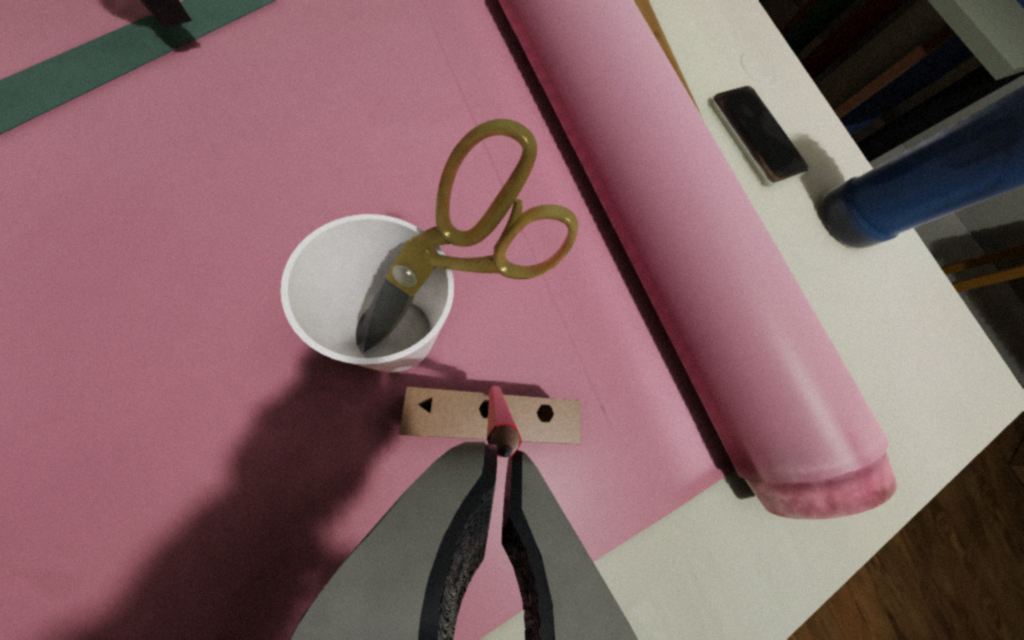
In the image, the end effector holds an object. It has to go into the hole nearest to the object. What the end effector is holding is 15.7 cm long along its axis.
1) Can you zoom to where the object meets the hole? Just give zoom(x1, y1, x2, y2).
zoom(460, 350, 560, 450)
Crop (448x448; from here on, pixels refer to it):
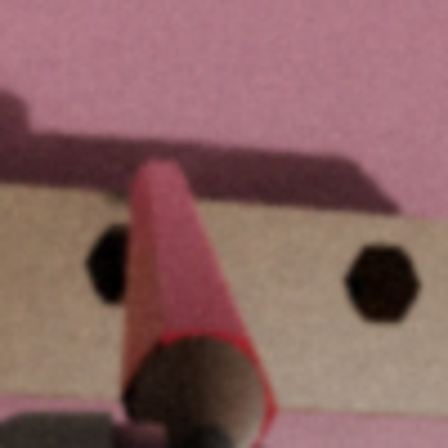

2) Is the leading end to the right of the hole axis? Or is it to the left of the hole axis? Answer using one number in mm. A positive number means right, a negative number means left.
+4

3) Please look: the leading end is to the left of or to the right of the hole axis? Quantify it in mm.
right, 4 mm

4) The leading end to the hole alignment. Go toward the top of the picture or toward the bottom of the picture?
down

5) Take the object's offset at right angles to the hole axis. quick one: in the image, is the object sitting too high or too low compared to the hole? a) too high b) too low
a

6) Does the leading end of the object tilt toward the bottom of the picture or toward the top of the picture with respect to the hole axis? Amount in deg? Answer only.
up, 8.3 deg

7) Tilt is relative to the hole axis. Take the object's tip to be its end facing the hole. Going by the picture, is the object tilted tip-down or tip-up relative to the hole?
tip-up

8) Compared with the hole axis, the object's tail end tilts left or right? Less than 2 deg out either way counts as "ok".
left

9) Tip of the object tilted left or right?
Right
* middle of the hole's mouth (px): (126, 265)
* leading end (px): (159, 186)
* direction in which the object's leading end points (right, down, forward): [-0.07, 0.14, 0.99]

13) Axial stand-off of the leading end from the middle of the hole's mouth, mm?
Unclear when looking along the axis: probably 0 to 14 mm. A look from the side would help.
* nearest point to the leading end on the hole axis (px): (130, 264)
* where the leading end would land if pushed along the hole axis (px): (155, 187)
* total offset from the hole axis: 12 mm
